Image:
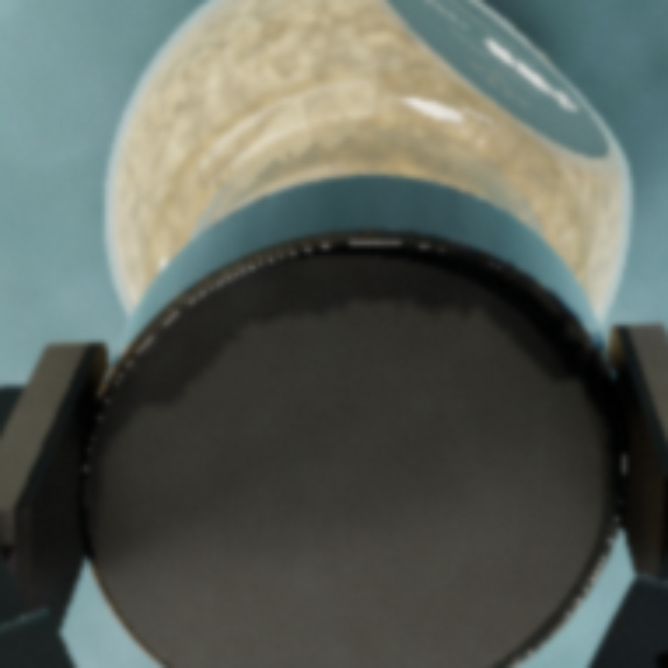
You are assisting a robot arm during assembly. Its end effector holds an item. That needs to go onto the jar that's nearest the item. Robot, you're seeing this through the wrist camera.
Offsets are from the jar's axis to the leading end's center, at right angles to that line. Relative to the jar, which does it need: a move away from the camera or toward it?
away
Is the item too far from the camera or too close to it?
Too close to the camera, by 6.0 mm.
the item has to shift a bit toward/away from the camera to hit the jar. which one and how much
away, 6.0 mm
